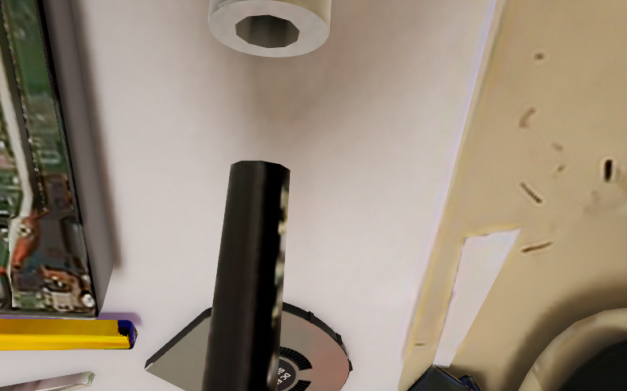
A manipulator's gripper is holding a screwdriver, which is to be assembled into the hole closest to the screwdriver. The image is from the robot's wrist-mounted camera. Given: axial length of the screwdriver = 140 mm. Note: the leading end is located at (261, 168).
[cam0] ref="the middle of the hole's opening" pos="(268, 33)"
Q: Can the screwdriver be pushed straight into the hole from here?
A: No. Tilt the screwdriver's tail end 6° to the far side, pivoting on its leading end. Shift the screwdriver 0.7 mm left. Then push it straight in.
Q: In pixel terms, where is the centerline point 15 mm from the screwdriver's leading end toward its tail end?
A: (252, 269)
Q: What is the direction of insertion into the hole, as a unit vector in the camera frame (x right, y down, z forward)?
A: [0.08, -0.98, 0.18]
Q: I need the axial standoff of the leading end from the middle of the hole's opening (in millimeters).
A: 22.9 mm
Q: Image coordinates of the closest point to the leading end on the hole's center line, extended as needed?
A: (257, 168)
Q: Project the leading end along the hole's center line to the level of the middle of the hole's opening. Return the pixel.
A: (272, 32)
